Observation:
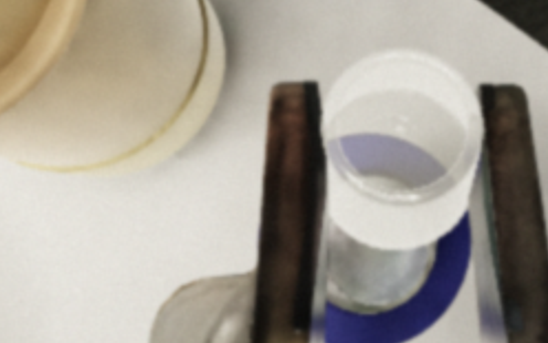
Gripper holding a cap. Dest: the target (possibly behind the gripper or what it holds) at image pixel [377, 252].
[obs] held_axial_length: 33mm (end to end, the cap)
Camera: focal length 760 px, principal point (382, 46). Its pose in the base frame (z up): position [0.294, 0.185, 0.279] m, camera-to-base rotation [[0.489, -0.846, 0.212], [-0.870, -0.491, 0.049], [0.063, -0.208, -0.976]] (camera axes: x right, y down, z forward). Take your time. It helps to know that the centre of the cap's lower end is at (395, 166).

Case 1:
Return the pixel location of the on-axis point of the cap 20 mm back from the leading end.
(399, 143)

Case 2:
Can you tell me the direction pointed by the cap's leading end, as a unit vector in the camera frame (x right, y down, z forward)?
[-0.01, 0.32, 0.95]

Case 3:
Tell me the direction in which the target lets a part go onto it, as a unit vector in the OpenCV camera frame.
[-0.06, 0.21, 0.98]

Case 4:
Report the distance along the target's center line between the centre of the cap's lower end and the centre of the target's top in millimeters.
Can't tell exactly when looking along the axis: about 1 to 15 mm. A look from the side would help.

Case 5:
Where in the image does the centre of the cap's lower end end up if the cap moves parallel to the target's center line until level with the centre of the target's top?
(394, 167)

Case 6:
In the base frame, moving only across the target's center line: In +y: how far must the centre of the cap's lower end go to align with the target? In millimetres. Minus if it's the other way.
-4.4

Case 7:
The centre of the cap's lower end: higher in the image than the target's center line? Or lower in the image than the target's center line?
Higher

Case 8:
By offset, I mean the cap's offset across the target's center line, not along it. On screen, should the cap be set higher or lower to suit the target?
lower

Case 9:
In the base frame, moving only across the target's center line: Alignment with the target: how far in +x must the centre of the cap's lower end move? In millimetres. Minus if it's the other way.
-13.8

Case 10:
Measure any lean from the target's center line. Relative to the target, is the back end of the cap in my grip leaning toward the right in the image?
No

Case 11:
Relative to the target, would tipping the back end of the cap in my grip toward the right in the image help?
Yes

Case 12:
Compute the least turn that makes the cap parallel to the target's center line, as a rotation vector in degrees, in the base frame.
[6, -4, 0]

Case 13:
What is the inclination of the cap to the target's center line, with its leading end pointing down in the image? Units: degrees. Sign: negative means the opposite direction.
6

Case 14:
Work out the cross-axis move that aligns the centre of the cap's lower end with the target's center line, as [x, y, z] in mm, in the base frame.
[-13.8, -4.4, 0.0]

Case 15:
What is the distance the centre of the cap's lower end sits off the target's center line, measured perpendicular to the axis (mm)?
14.5
